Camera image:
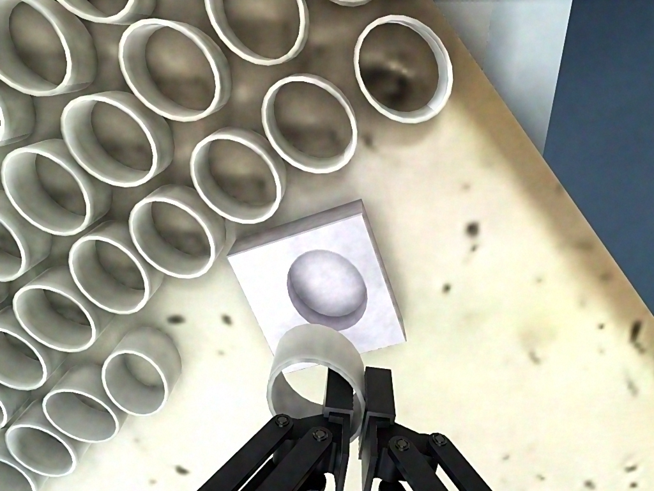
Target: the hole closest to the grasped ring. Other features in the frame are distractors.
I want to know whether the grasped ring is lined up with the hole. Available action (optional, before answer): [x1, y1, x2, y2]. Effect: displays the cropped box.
[180, 230, 430, 480]
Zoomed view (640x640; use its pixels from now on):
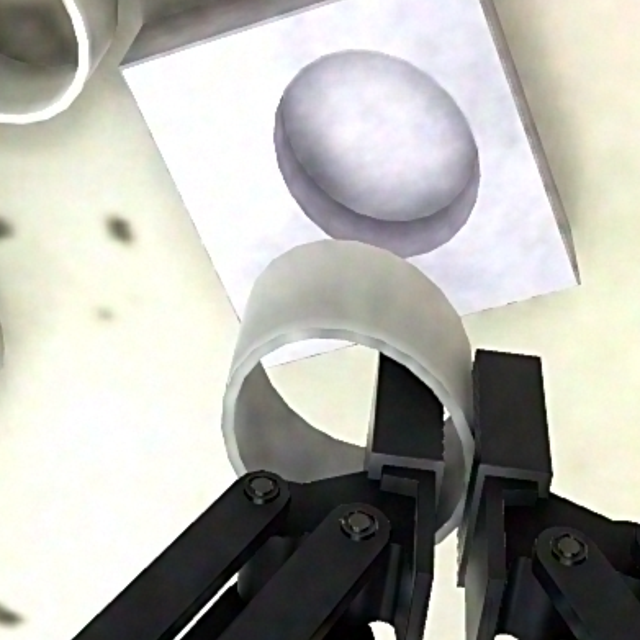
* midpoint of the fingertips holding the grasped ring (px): (452, 388)
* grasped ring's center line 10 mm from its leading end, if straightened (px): (353, 403)
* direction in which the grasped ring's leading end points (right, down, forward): [0.04, -0.39, 0.92]
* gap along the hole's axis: 32 mm

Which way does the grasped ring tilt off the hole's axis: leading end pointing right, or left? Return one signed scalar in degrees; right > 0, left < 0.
0
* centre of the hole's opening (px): (377, 157)

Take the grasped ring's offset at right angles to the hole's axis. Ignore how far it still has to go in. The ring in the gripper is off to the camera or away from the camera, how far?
Away from the camera, 10 mm.

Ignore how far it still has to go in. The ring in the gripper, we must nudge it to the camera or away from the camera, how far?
To the camera, 10 mm.
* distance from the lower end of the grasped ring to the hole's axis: 10 mm
